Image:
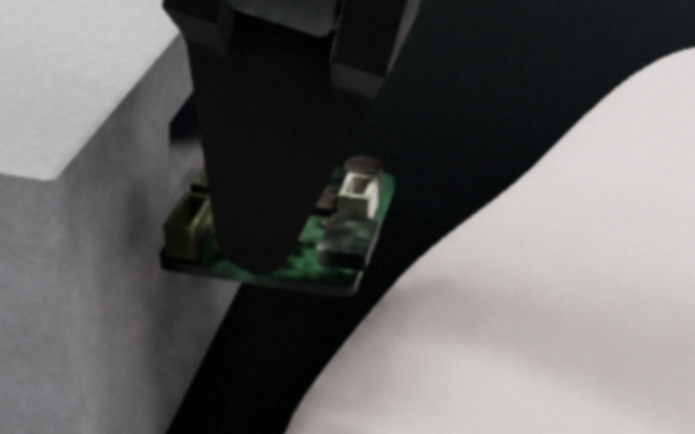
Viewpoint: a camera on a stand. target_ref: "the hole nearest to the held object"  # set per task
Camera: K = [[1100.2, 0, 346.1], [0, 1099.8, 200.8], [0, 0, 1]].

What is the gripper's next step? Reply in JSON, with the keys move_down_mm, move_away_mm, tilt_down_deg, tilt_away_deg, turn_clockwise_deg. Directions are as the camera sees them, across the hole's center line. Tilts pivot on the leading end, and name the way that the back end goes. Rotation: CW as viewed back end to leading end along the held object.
{"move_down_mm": -10.7, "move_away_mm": 10.9, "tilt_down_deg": 1, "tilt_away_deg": 2, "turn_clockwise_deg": 0}
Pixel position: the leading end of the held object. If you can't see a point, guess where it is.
(191, 192)
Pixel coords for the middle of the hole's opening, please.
(206, 108)
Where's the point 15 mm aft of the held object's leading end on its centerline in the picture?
(310, 208)
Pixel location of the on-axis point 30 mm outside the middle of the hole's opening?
(432, 141)
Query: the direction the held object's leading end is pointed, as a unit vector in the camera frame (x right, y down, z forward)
[-0.97, -0.13, 0.20]
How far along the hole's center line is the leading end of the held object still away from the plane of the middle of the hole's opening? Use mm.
3 mm
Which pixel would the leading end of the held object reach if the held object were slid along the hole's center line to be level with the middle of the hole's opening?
(167, 188)
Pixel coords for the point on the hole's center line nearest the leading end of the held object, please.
(229, 112)
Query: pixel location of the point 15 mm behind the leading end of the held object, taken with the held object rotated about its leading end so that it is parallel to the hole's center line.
(311, 211)
